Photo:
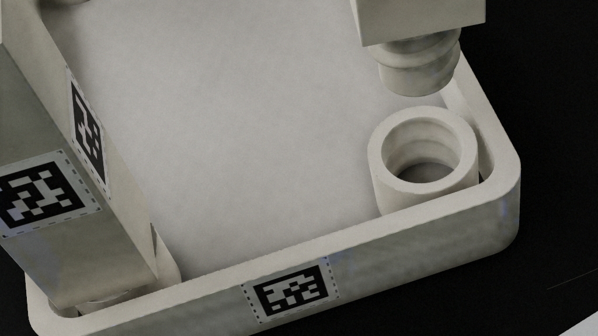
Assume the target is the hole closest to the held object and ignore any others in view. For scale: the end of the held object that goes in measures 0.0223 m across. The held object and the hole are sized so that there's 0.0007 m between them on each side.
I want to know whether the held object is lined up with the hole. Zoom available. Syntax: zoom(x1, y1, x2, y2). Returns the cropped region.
zoom(240, 0, 550, 310)
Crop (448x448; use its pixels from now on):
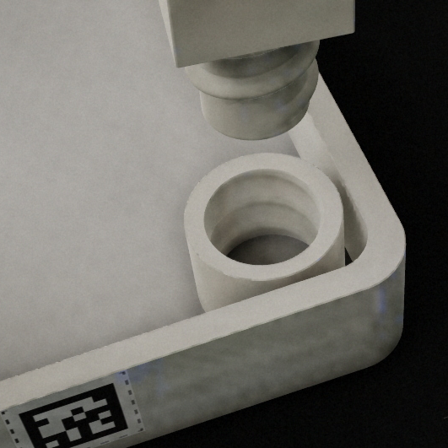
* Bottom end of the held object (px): (255, 105)
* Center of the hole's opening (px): (262, 215)
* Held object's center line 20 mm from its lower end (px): (249, 22)
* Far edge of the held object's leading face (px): (251, 70)
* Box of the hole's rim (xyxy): [204, 169, 322, 264]
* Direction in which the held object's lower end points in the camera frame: [0.16, 0.65, 0.74]
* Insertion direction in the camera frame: [0.18, 0.57, 0.80]
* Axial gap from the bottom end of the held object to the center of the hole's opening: 0.0315 m
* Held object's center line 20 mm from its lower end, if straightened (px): (246, 30)
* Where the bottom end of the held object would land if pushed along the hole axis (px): (266, 205)
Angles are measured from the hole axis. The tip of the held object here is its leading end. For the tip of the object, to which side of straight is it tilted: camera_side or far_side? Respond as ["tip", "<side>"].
["tip", "camera_side"]
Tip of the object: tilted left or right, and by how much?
Left by 2°
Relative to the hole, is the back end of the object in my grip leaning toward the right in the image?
Yes
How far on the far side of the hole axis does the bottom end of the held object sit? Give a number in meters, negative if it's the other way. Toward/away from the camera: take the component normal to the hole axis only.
0.0024
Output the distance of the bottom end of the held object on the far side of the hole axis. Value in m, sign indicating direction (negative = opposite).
0.0024
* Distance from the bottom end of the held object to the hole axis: 0.0027 m
